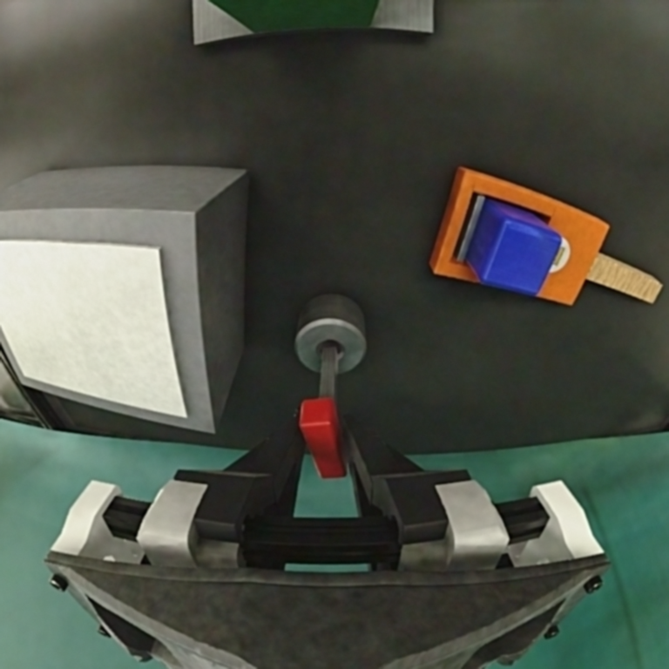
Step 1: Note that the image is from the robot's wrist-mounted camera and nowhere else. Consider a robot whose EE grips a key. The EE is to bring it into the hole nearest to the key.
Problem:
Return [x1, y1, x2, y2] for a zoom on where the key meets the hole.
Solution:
[280, 310, 380, 410]
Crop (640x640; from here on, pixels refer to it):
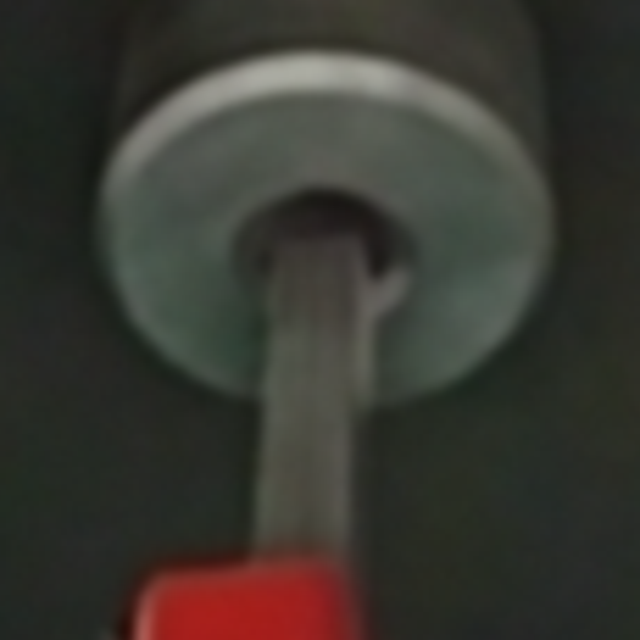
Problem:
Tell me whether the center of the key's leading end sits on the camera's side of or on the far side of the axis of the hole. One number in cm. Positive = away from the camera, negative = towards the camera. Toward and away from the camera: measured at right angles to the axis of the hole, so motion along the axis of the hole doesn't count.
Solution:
0.02
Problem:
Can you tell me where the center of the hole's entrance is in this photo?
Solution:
(323, 258)
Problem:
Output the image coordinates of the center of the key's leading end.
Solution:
(325, 266)
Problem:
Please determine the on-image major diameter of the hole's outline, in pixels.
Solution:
173
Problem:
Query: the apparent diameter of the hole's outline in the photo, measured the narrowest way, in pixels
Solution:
132
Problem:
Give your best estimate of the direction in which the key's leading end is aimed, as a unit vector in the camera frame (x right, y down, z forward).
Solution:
[0.02, -0.60, 0.80]
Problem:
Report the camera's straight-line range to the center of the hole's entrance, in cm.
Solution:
20.9 cm
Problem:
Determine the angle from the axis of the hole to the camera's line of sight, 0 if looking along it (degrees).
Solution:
40
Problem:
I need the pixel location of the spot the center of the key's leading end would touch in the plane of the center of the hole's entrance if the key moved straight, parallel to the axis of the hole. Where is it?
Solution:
(325, 260)
